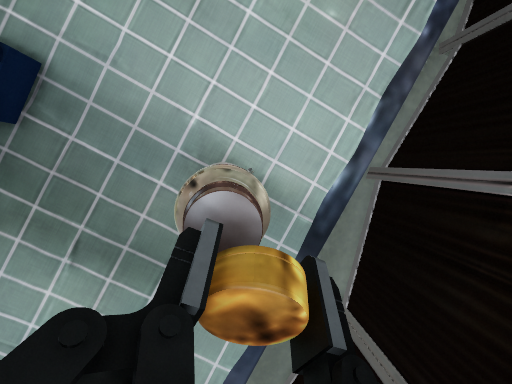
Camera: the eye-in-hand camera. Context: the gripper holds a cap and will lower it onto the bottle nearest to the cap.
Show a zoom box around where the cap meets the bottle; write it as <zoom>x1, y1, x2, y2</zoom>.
<zoom>100, 110, 350, 360</zoom>
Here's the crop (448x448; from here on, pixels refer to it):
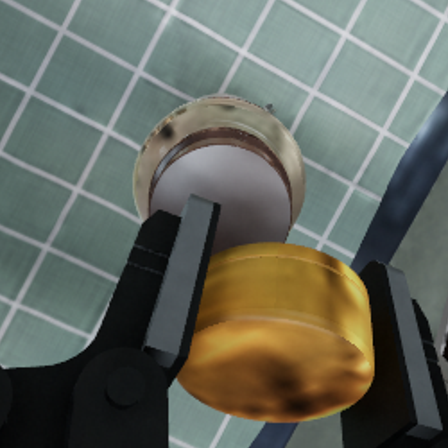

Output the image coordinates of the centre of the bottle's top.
(221, 215)

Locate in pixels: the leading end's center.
(276, 303)

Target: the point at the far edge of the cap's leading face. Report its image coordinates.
(289, 353)

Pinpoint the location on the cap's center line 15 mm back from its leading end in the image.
(271, 371)

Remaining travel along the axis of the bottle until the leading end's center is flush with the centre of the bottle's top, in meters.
Hard to tell from nearly end-on: probably 0.0070 to 0.0200 m. A side view would settle it.

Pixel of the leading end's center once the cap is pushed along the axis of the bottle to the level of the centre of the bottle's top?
(270, 279)

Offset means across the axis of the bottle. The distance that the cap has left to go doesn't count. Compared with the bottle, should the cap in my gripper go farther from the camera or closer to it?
It should go closer to the camera.

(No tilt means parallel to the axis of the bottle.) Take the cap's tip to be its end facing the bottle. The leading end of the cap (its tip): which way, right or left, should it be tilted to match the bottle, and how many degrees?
Left, 12°

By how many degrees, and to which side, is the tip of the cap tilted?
12° to the right

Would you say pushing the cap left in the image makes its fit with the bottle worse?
No

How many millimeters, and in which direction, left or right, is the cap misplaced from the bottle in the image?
9.8 mm, right

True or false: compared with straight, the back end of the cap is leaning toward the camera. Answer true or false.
false

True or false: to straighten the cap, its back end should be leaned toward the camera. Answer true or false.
true
